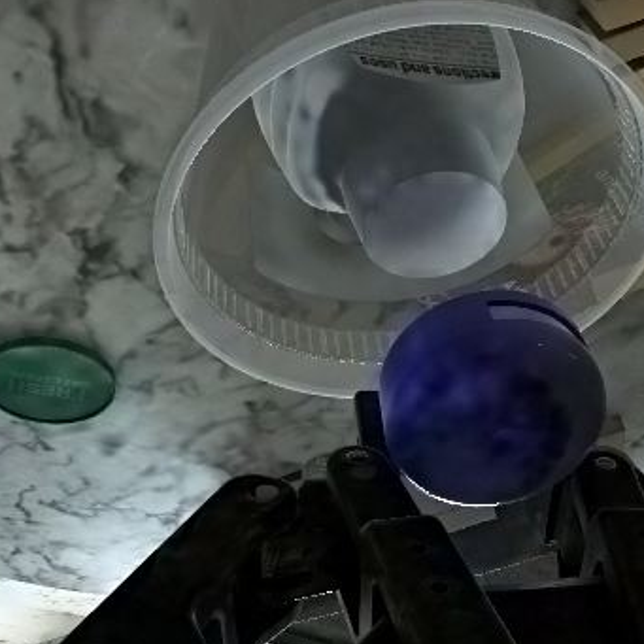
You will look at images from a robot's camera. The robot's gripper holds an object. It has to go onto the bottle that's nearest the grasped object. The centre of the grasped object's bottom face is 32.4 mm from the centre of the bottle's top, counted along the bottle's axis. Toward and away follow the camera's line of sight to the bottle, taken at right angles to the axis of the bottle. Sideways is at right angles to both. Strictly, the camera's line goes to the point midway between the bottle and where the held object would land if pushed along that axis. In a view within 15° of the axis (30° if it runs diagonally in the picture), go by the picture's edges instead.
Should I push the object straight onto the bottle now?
No. Tilt the object's back end 19.0° further from the camera, pivoting on its leading end. Move the object 9 mm nearer to the camera. Then guide it straight on.
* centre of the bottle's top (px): [435, 228]
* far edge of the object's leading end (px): [505, 453]
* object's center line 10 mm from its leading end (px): [496, 416]
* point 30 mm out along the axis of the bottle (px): [471, 346]
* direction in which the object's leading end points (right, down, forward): [-0.01, -0.65, 0.76]
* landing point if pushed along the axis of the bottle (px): [447, 255]
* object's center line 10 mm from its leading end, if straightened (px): [497, 427]
